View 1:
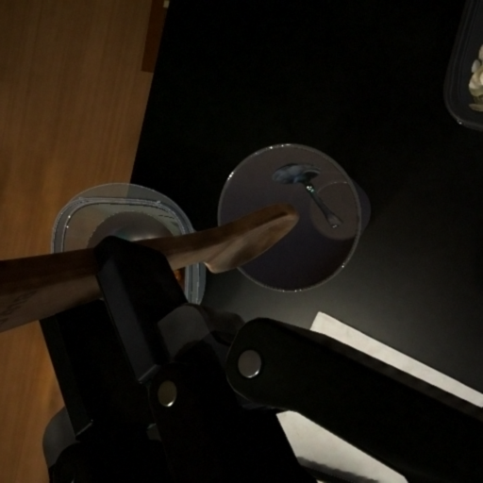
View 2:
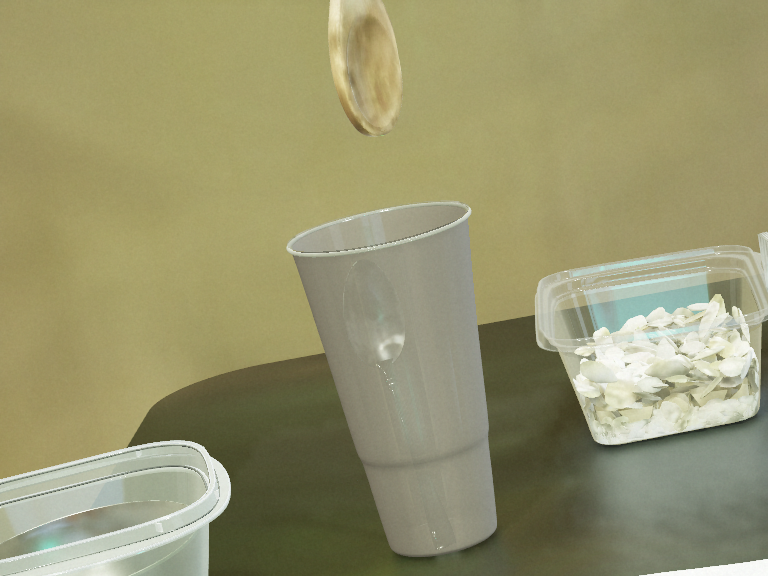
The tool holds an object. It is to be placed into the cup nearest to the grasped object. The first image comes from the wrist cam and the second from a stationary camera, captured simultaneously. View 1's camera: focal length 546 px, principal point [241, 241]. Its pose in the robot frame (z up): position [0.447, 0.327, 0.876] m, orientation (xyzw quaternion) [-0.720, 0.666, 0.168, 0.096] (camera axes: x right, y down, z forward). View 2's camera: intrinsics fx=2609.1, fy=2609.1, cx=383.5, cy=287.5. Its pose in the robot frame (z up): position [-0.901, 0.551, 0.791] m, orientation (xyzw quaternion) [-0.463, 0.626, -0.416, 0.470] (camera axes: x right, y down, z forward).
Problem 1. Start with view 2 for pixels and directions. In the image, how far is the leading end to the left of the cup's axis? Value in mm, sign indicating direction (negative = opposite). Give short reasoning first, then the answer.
Leading end at [378, 135], cup at [378, 226]
Gap along the axis ≈ 47.1 mm
Pushed straight in, it lands at [397, 224]
Its miss has a component of 19.4 px right
Scale that way ≈ 1.93 px/mm
Offset = 19.4 / 1.93 = 10.1 mm
So: -10.1
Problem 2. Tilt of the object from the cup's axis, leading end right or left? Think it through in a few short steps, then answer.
Leading end at [378, 135]
50 mm back along its center line: [364, 39]
If it were straight, that would be at [359, 40]
The difference has a component of 5.9 px right
At about 1.97 px/mm, that's 5.9 / 1.97 = 3.0 mm
Its tail end leans asin(3.0 / 50) = 3° that way, so its leading end points left
So: left
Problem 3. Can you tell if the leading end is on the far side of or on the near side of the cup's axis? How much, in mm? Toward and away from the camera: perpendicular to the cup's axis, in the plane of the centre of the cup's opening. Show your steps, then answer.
View 2: leading end at [378, 135], cup at [378, 226]
View 1: leading end at [275, 235], cup at [285, 218]
Let g be the gap along the axis, d the offset away from view 2's camera, and s the offset to the right in view 2
s ≈ 10.1 mm
In view 2 it looks 45.2 mm out along the axis: 0.98 g + 0.19 d = 45.2
In view 1 it looks 8.2 mm across the axis (down is positive): -0.95 d + 0.32 s = 8.2
Solving: g = 47.1 mm, d = -5.2 mm
So: near side, 5.2 mm
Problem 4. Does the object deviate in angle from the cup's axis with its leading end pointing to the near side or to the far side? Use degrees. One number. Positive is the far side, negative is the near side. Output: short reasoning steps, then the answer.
If it were straight, the object would be seen about 81° from end-on
It's seen about 82° from end-on
Its tail end leans 82 - 81 = 1° to the far side, so its leading end points to the near side
So: -1
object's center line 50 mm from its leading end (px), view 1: [249, 241]
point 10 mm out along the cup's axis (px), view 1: [280, 219]
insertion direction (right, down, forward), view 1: [0.37, -0.09, 0.92]
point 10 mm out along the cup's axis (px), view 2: [374, 207]
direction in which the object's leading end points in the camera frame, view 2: [0.14, 0.97, 0.19]
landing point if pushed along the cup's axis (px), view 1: [298, 229]
